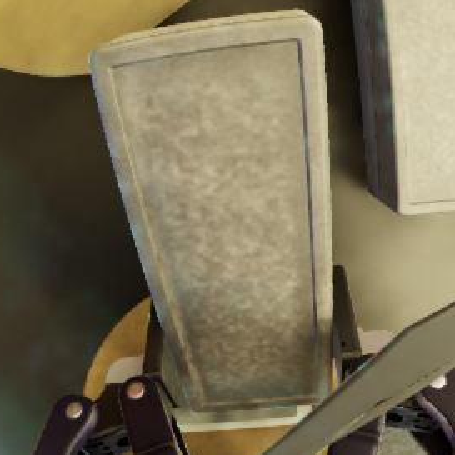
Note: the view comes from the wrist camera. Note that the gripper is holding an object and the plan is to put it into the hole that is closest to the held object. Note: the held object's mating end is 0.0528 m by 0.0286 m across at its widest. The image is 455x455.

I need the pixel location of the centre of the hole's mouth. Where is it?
[226, 388]
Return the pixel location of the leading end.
[260, 382]
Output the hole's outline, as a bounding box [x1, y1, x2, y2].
[159, 350, 297, 426]
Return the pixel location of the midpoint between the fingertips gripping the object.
[248, 285]
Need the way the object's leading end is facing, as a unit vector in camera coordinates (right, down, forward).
[0.10, 0.81, 0.57]
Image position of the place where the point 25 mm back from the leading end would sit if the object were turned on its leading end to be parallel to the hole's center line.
[254, 350]
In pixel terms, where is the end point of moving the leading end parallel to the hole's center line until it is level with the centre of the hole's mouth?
[261, 387]
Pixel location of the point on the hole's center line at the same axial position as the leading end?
[224, 382]
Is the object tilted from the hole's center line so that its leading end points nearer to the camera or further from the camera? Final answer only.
nearer
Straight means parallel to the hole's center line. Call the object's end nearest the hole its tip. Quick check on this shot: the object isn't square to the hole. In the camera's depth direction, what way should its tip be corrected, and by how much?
Away from the camera, 14°
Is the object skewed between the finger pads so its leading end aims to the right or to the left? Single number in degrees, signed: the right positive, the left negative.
-1
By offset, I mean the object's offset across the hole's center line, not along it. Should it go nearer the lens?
No
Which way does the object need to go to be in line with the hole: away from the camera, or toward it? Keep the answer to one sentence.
It needs to go away from the camera.
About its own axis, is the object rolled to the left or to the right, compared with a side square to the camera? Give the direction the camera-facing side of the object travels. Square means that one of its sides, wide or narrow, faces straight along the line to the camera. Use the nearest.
left
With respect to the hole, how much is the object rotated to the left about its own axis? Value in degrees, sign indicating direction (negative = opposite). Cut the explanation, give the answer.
1
